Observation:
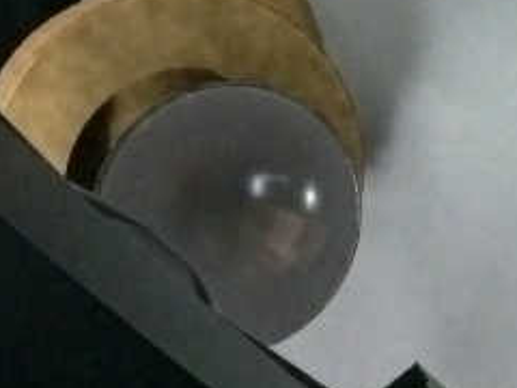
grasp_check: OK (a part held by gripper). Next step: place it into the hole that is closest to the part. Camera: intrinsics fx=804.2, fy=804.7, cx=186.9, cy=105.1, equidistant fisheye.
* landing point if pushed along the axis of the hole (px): [197, 198]
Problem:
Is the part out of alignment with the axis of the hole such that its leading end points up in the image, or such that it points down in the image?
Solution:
down
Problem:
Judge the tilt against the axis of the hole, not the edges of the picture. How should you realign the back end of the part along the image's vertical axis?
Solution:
Tilt it down
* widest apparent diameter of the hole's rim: 246 px
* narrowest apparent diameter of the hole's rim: 229 px
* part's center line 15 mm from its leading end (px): [216, 212]
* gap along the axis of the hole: 0.6 mm
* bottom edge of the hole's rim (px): [187, 307]
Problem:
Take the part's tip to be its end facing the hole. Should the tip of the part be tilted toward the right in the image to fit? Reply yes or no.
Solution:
no
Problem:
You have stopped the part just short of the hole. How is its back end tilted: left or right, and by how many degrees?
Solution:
Left, 4.1°
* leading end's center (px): [198, 198]
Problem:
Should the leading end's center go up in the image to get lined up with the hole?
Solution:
yes
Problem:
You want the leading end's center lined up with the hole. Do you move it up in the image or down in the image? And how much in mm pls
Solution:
2.0 mm up
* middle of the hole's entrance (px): [187, 189]
